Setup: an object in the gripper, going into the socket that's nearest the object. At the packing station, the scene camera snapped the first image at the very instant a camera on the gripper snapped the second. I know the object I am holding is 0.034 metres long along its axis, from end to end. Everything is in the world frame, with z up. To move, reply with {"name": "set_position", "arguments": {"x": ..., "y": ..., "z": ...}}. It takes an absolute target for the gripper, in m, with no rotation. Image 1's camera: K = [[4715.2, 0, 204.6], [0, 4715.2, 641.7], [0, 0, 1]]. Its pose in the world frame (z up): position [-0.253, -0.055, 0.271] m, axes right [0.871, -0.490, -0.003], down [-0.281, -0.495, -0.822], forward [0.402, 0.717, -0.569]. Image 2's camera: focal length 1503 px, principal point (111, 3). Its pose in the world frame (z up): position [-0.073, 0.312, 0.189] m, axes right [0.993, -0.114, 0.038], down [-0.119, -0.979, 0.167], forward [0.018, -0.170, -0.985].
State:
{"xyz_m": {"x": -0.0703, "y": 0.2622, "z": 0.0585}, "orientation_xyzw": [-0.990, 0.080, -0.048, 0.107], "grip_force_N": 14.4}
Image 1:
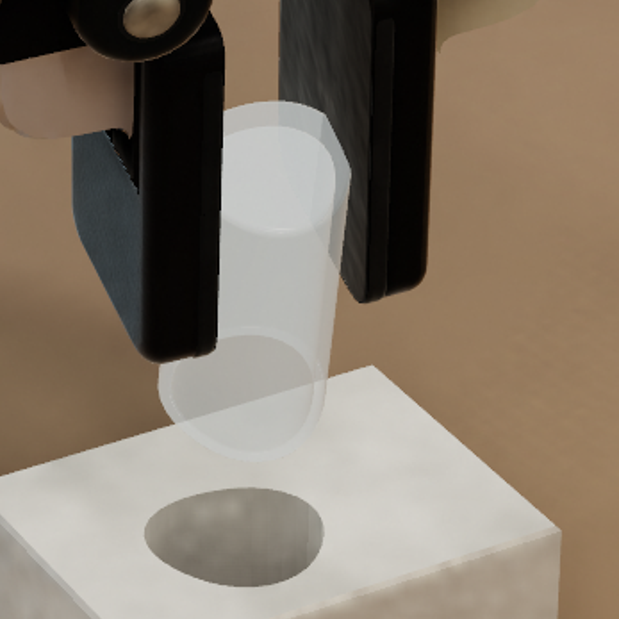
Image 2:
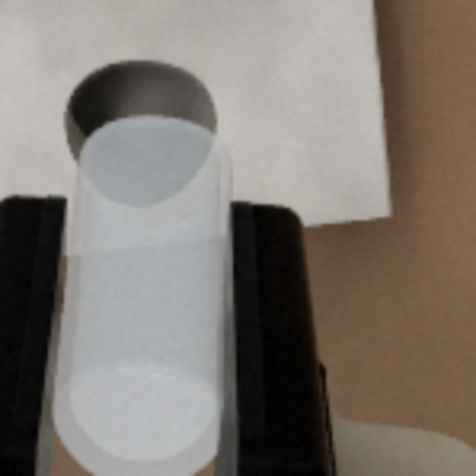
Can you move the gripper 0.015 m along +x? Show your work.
Now at {"x": -0.0703, "y": 0.2622, "z": 0.0585}
Move by {"x": 0.0150, "y": 0.0000, "z": 0.0000}
x: -0.0703 + 0.0150 = -0.0553
y: 0.2622 + 0.0000 = 0.2622
z: 0.0585 + 0.0000 = 0.0585
Final answer: {"name": "set_position", "arguments": {"x": -0.0553, "y": 0.2622, "z": 0.0585}}
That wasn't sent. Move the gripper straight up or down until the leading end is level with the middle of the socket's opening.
{"name": "set_position", "arguments": {"x": -0.0703, "y": 0.2622, "z": 0.0425}}
